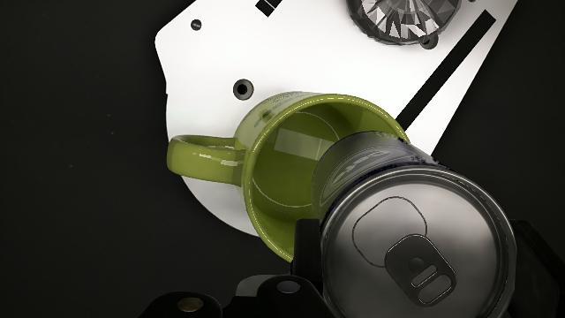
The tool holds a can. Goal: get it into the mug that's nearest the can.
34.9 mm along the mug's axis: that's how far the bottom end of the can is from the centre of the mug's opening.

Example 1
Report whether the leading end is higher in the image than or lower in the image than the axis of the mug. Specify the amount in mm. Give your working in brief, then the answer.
Leading end at [370, 189], mug at [333, 184]
Gap along the axis ≈ 34.9 mm
Pushed straight in, it lands at [347, 176]
Its miss has a component of 7.8 px toward the top of the picture
Scale that way ≈ 2.09 px/mm
Offset = 7.8 / 2.09 = 3.7 mm
So: 3.7 mm higher
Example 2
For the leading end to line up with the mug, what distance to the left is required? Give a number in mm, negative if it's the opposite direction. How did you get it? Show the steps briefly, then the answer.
Leading end at [370, 189], mug at [333, 184]
Gap along the axis ≈ 34.9 mm
Pushed straight in, it lands at [347, 176]
Its miss has a component of 13.9 px to the right
Scale that way ≈ 2.05 px/mm
Offset = 13.9 / 2.05 = 6.8 mm
So: 6.8
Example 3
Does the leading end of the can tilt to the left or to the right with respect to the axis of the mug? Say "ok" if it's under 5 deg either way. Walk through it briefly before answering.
Leading end at [370, 189]
50 mm back along its center line: [386, 216]
If it were straight, that would be at [415, 216]
The difference has a component of 28.1 px to the left
At about 2.81 px/mm, that's 28.1 / 2.81 = 10.0 mm
Its rear end leans asin(10.0 / 50) = 12° that way, so its leading end points to the right
So: right
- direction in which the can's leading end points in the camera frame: [0.03, -0.13, 0.99]
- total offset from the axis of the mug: 7.8 mm
